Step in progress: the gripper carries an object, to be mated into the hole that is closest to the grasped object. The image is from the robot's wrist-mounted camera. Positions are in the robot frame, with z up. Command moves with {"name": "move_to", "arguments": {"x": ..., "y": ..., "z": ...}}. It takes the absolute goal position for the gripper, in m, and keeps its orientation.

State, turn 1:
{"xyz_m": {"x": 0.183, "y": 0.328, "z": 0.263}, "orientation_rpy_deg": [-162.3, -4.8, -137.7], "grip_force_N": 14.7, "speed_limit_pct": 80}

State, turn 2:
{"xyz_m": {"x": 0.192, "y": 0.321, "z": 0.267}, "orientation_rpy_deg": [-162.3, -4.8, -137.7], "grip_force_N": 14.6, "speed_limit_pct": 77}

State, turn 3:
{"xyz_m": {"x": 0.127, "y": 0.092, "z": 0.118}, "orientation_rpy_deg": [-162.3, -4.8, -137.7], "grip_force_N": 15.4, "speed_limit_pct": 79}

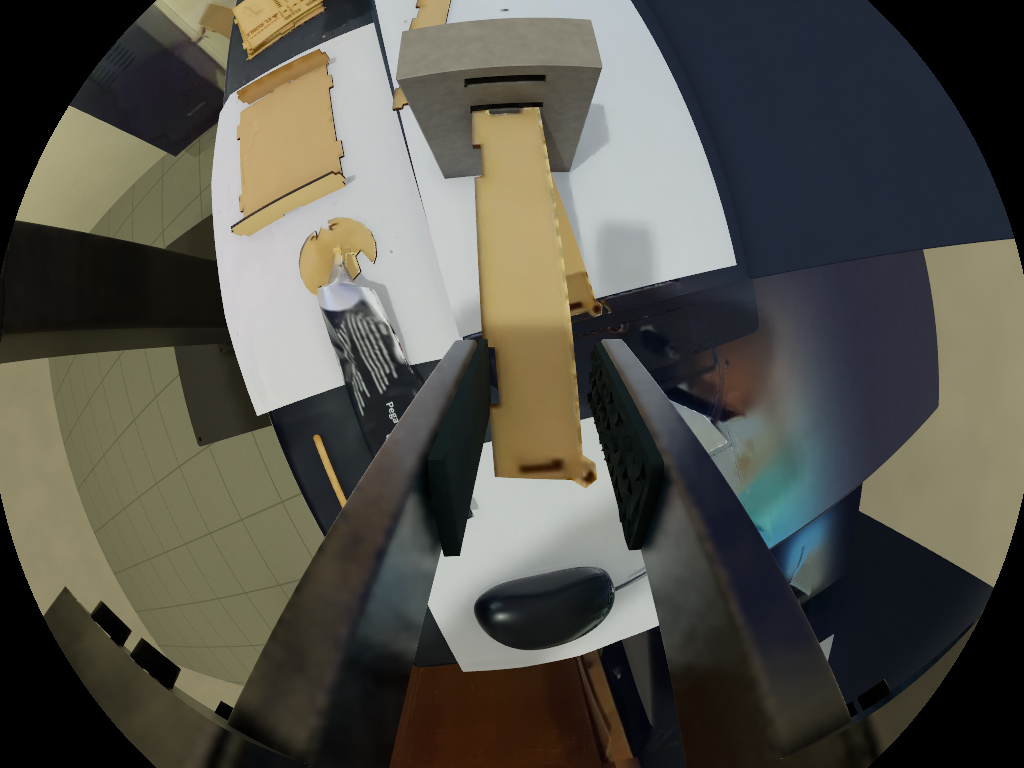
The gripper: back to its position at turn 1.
{"name": "move_to", "arguments": {"x": 0.183, "y": 0.328, "z": 0.263}}
